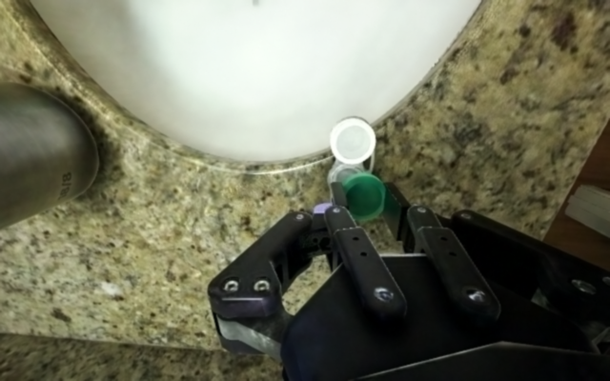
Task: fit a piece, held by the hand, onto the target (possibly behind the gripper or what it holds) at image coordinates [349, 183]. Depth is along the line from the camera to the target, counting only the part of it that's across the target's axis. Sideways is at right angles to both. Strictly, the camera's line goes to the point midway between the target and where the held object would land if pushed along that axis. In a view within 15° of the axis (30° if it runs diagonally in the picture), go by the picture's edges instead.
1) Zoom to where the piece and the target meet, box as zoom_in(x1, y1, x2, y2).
zoom_in(310, 130, 410, 230)
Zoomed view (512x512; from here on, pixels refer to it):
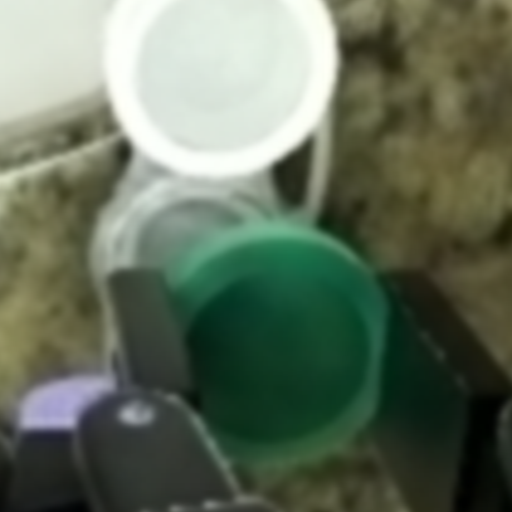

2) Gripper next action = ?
Tilt the piece's tail end 2 deg away from the camera, pivoting on its leading end. Shift the piece 5 mm left and 3 mm toward the camera. Then guide it straight on.

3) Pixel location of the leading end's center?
(262, 332)

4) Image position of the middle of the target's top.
(201, 274)

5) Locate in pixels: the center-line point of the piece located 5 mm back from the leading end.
(269, 346)

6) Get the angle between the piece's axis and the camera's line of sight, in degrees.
24 deg

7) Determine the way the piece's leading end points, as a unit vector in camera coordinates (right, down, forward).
[0.03, -0.35, 0.94]

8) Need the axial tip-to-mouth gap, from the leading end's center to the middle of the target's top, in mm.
19 mm

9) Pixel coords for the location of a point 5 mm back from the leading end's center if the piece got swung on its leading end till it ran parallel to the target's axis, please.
(268, 348)

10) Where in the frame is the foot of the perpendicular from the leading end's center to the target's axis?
(220, 329)

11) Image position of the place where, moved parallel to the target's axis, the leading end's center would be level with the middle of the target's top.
(239, 277)
